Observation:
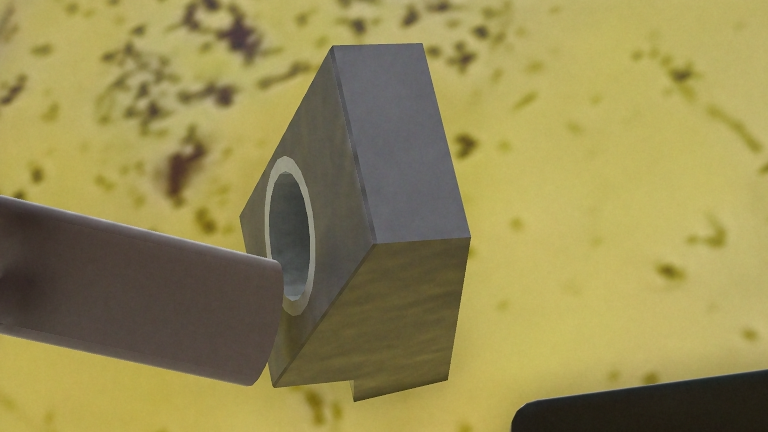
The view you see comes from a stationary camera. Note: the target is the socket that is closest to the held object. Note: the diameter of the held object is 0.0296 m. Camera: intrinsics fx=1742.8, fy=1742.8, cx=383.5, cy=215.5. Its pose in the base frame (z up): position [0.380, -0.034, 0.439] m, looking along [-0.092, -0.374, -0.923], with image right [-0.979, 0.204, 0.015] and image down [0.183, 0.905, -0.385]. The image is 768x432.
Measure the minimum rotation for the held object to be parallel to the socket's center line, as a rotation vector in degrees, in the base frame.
[-5, 5, 16]
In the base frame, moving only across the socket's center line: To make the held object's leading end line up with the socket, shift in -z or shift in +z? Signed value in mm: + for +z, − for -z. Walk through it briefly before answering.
Move down in the image ≈ -19.8 mm, along [0.11, 0.93, -0.35]
Move away from the camera ≈ 1.3 mm, along [0.28, -0.37, -0.89]
z: -19.8 × -0.35 + 1.3 × -0.89 = 5.8 mm
Answer: 5.8
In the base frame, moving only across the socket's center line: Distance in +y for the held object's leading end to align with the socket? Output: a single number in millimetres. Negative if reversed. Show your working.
Move down in the image ≈ -19.8 mm, along [0.11, 0.93, -0.35]
Move away from the camera ≈ 1.3 mm, along [0.28, -0.37, -0.89]
y: -19.8 × 0.93 + 1.3 × -0.37 = -18.9 mm
Answer: -18.9
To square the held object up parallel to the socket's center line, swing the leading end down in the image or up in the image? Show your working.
Leading end at (261, 323)
50 mm back along its center line: (50, 275)
If it were straight, that would be at (45, 342)
The difference has a component of 65.8 px up in the image
At about 4.5 px/mm, that's 65.8 / 4.5 = 14.6 mm
Its rear end leans asin(14.6 / 50) = 17° that way, so its leading end points down in the image
Answer: Up
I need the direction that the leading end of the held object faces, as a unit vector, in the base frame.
[-0.89, 0.28, -0.37]
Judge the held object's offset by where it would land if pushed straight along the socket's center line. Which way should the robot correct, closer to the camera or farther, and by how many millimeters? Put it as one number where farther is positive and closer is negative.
+1.3 mm
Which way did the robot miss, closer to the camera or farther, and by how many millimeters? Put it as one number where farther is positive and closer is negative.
-1.3 mm
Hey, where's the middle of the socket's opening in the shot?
(288, 236)
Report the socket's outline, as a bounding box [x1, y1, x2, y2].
[269, 172, 310, 300]
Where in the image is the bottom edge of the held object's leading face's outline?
(247, 386)
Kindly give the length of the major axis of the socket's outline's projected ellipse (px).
129 px
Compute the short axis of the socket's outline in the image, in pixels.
40 px
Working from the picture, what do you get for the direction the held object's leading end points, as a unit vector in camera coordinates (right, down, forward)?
[0.92, 0.23, 0.31]
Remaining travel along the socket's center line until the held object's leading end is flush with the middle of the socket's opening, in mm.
8.7 mm
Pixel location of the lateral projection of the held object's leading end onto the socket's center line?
(253, 238)
